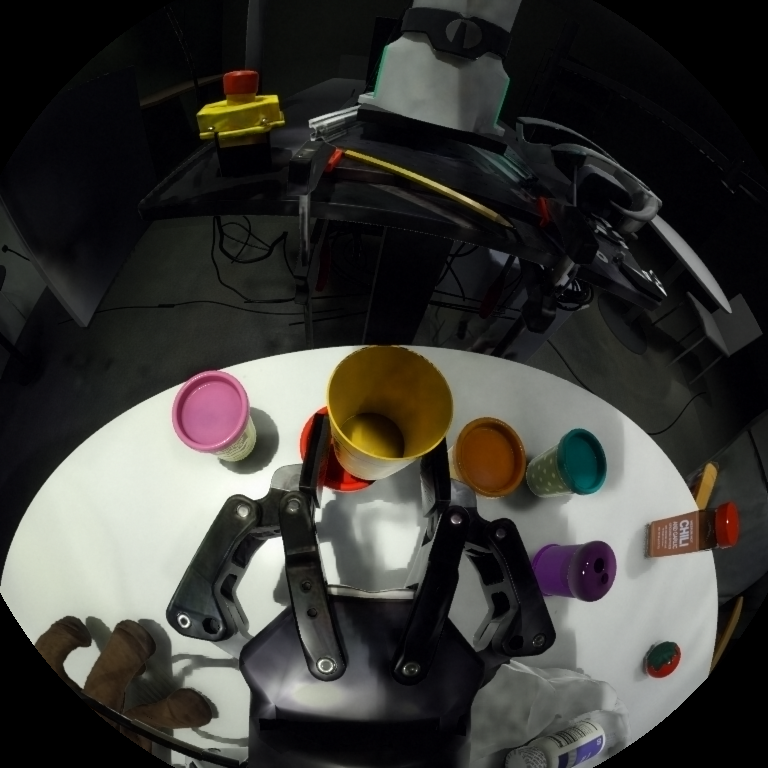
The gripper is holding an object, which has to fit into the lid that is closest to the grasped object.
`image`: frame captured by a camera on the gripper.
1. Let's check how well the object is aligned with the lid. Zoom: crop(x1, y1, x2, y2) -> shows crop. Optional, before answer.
crop(250, 290, 460, 500)
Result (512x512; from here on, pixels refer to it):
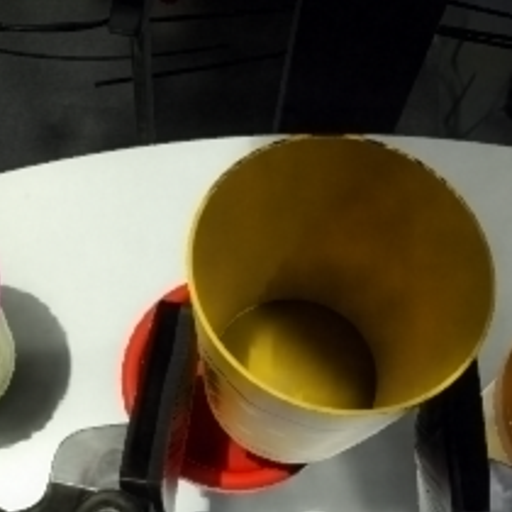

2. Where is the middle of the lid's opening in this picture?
(235, 376)

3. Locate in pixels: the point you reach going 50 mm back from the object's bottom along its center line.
(341, 276)

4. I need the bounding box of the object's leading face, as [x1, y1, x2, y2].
[204, 299, 377, 464]

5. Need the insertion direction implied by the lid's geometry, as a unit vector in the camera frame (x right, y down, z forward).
[-0.17, 0.46, 0.87]

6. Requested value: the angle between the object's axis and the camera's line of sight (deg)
20°

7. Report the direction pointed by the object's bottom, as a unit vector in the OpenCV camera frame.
[-0.19, 0.49, 0.85]

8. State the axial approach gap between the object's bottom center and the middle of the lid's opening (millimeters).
9 mm

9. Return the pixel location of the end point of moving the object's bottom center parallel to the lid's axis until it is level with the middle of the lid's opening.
(287, 389)

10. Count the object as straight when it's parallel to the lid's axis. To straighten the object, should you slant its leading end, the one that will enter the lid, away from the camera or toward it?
away

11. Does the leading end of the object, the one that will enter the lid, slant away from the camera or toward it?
toward
